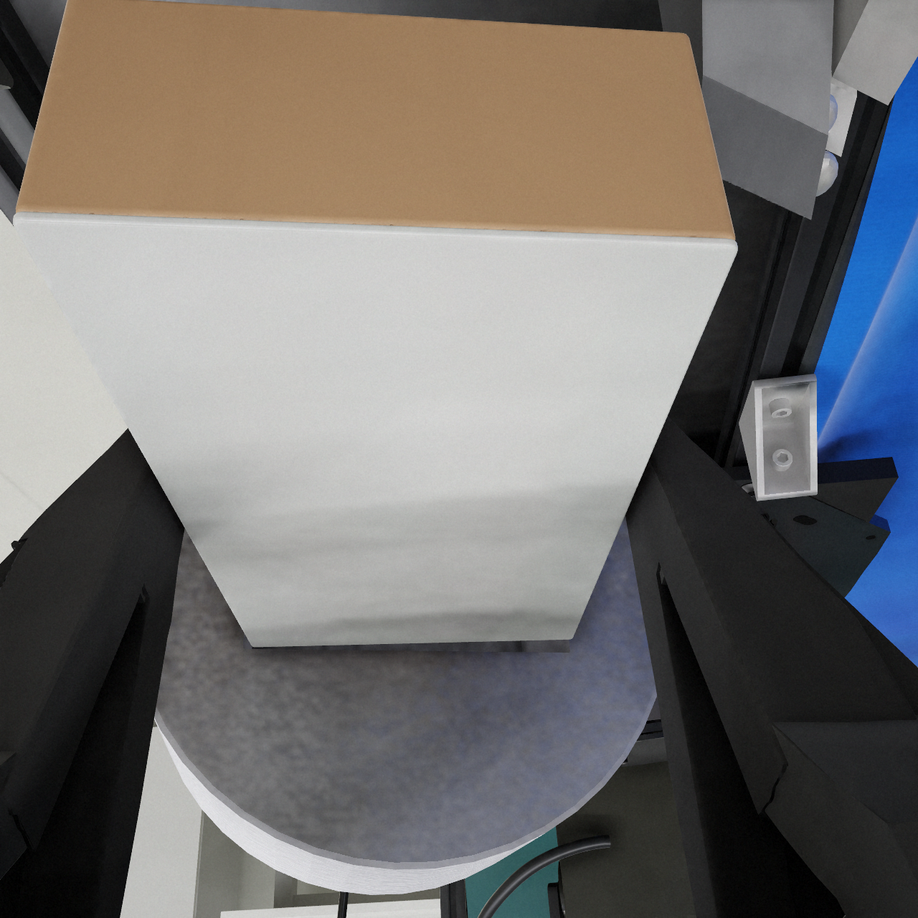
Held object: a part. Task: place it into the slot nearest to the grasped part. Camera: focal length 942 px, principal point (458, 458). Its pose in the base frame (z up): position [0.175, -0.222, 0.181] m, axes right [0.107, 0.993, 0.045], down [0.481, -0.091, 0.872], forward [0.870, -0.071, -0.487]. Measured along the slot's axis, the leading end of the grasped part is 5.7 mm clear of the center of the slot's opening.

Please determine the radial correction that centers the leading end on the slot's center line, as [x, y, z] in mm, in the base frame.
[0.1, 0.2, -1.7]

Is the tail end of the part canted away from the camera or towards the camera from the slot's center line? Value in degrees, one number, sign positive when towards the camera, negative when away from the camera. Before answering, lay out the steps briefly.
Leading end at (412, 573)
50 mm back along its center line: (411, 447)
If it were straight, that would be at (454, 444)
The difference has a component of 14.5 px towards the camera
At about 5.78 px/mm, that's 14.5 / 5.78 = 2.5 mm
Its tail end leans asin(2.5 / 50) = 3° that way, so its leading end points away from the camera
Answer: 3

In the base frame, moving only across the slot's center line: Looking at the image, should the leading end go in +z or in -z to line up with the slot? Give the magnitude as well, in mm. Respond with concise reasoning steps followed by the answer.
Move right ≈ -0.3 mm, along [0.26, 0.92, 0.30]
Move away from the camera ≈ 1.7 mm, along [0.08, 0.29, -0.95]
z: -0.3 × 0.3 + 1.7 × -0.95 = -1.7 mm
Answer: -z, 1.7 mm

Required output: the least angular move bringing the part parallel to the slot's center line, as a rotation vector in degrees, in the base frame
[0, -1, -7]

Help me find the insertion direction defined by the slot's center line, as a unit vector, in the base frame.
[0.96, -0.27, 0.00]

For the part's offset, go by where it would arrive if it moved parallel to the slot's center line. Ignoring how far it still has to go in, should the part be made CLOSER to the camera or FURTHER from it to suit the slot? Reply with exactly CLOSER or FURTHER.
FURTHER

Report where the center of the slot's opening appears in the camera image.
(409, 576)

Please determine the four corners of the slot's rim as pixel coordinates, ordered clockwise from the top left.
(253, 502), (555, 513), (570, 652), (242, 648)

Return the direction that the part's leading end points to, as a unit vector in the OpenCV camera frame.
[-0.04, 0.48, 0.88]

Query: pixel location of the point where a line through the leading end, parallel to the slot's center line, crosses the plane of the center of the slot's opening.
(409, 584)

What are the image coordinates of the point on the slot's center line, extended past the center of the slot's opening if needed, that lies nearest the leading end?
(413, 565)

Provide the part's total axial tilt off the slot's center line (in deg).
7°
